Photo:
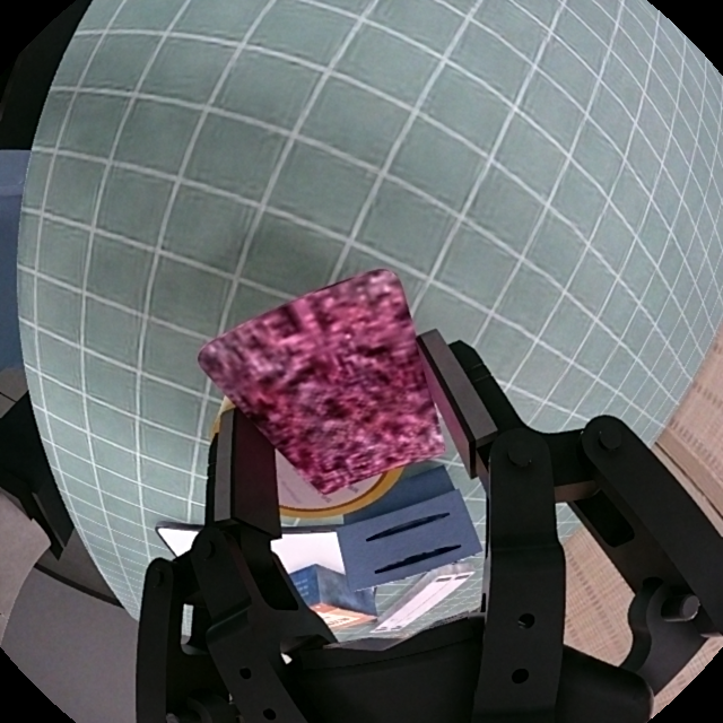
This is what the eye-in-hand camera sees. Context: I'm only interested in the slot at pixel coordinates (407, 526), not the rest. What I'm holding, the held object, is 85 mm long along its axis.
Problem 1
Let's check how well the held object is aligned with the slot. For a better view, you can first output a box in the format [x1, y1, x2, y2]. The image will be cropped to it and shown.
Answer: [170, 170, 590, 590]
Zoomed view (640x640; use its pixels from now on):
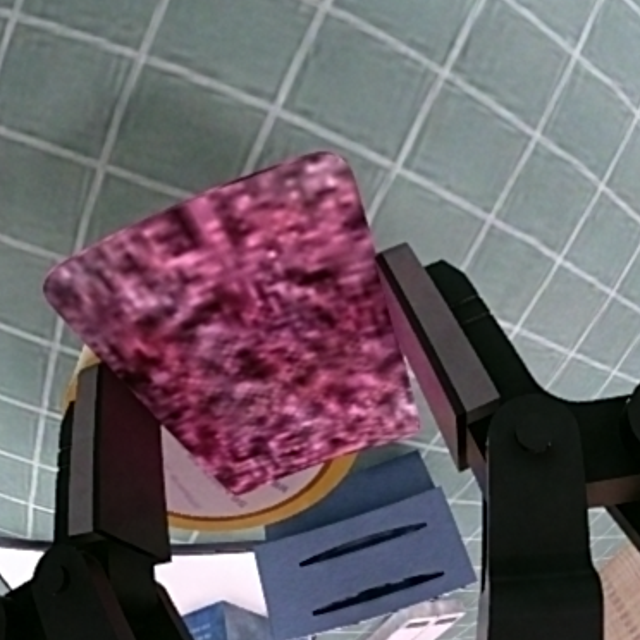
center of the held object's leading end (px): [326, 463]
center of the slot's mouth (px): [361, 543]
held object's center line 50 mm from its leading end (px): [258, 353]
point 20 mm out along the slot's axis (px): [355, 536]
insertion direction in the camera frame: [0.25, 0.60, 0.76]
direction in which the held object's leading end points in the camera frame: [0.32, 0.70, 0.64]
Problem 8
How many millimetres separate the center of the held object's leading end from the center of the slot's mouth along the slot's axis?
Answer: Hard to tell from nearly end-on: probably 64 to 86 mm. A look from the side would help.
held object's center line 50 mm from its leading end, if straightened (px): [274, 383]
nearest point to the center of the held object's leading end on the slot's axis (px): [324, 501]
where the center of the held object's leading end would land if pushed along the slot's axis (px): [362, 518]
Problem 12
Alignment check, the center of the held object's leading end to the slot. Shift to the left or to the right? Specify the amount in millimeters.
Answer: left, 0.8 mm
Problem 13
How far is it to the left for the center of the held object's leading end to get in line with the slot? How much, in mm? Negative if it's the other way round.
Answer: 0.8
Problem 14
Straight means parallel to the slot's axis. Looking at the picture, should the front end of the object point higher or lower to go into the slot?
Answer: higher
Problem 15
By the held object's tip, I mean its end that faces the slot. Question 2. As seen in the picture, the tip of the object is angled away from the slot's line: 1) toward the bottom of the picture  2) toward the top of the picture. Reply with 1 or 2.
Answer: 1
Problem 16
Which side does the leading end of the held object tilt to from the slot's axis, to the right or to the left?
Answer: right
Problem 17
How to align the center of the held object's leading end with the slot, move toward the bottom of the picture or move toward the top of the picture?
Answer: down
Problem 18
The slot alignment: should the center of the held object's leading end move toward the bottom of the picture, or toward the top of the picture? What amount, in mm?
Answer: down, 10.9 mm
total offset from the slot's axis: 10.9 mm
